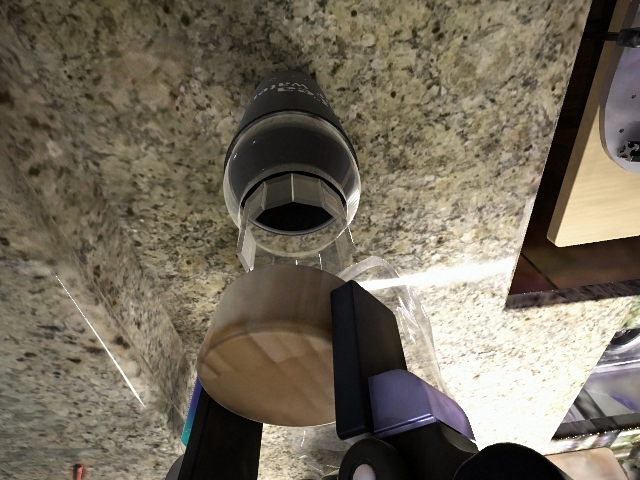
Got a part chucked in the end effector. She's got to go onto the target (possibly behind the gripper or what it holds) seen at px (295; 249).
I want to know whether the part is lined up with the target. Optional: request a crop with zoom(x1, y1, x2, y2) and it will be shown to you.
zoom(200, 170, 470, 440)
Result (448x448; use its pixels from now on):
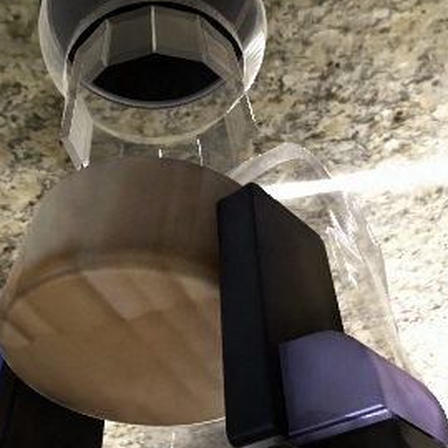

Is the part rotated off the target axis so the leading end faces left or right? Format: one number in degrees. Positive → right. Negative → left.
8

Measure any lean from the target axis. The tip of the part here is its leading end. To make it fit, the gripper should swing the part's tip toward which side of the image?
Left

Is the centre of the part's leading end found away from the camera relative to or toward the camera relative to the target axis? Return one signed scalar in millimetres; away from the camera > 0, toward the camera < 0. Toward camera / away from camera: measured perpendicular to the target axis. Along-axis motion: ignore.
12.1

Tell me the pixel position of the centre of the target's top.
[159, 132]

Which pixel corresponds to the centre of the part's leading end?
[157, 249]

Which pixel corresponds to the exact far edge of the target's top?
[161, 204]

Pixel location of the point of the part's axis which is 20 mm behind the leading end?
[143, 341]

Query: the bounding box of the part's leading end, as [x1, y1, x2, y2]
[33, 153, 282, 322]

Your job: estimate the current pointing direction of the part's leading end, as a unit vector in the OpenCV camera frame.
[0.06, -0.58, 0.81]

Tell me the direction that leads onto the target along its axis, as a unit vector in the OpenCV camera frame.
[-0.09, -0.55, 0.83]

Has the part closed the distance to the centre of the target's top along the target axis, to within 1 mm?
No

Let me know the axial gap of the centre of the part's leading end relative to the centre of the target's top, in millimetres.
23.1 mm

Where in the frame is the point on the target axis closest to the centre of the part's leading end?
[162, 203]

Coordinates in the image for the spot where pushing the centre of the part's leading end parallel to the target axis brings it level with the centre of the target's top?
[155, 175]
